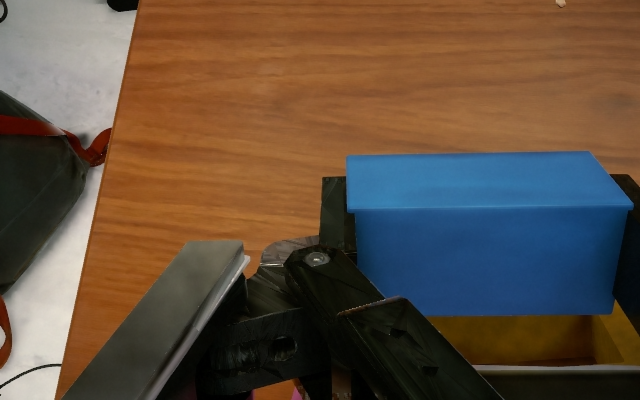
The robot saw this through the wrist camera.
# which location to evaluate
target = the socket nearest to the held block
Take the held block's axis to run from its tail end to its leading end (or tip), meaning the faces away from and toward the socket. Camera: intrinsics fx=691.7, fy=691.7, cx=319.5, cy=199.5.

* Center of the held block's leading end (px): (469, 282)
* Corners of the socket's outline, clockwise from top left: (365, 320), (591, 301), (625, 362), (357, 381)
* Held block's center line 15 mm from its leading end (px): (473, 228)
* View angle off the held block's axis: 57°
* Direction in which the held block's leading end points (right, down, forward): [0.03, 0.89, 0.45]
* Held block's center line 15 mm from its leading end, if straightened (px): (463, 224)
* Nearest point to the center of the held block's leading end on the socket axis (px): (473, 266)
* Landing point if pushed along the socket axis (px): (477, 358)

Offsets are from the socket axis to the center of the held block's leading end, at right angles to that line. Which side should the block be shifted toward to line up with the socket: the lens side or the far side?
the far side

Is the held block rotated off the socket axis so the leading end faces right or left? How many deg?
9° left

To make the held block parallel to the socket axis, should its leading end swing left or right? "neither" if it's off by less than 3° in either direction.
Right

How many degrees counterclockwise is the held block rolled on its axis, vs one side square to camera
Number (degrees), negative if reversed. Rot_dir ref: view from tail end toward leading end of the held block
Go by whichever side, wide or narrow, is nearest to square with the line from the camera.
12

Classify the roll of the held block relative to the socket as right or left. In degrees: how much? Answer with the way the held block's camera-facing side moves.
5° right

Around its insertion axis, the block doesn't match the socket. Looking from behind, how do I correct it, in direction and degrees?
Clockwise by 5°

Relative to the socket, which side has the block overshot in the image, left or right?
Left

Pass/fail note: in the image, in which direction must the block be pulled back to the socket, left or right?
Right

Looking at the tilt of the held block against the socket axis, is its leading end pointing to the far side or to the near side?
Far side

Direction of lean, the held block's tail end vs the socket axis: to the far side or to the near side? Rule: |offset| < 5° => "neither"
Near side
